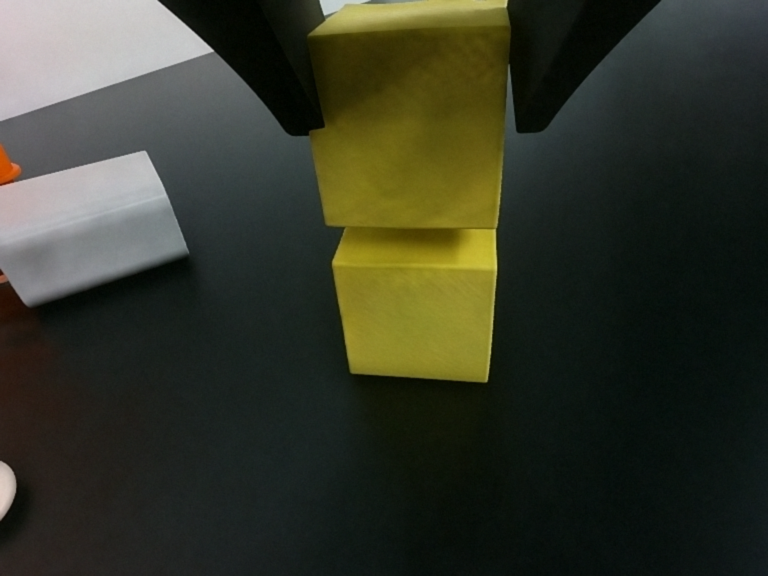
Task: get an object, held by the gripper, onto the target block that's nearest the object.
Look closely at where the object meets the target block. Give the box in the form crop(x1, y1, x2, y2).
crop(230, 0, 600, 370)
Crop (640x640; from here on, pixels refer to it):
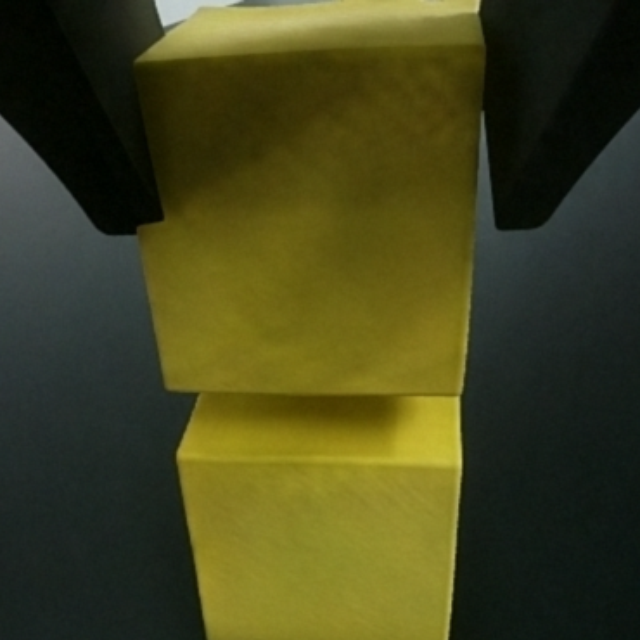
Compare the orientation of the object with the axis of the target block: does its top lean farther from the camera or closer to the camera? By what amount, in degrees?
0.4 deg farther
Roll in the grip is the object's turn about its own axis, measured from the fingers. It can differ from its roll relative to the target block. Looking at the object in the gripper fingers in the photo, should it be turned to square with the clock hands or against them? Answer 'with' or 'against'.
against
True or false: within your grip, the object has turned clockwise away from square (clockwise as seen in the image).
True
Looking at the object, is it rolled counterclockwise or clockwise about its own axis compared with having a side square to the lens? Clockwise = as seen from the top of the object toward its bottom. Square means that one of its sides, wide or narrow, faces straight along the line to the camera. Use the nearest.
Clockwise
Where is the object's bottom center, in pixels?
(325,328)
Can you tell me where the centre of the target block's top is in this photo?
(326,383)
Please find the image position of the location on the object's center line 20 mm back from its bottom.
(320,166)
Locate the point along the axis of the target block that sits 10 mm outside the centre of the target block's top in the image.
(324,313)
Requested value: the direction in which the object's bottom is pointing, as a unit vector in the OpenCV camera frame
[0.07, 0.80, 0.60]
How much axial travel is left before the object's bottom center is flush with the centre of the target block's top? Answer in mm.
8.1 mm
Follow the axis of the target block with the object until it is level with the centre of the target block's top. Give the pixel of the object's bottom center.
(327,384)
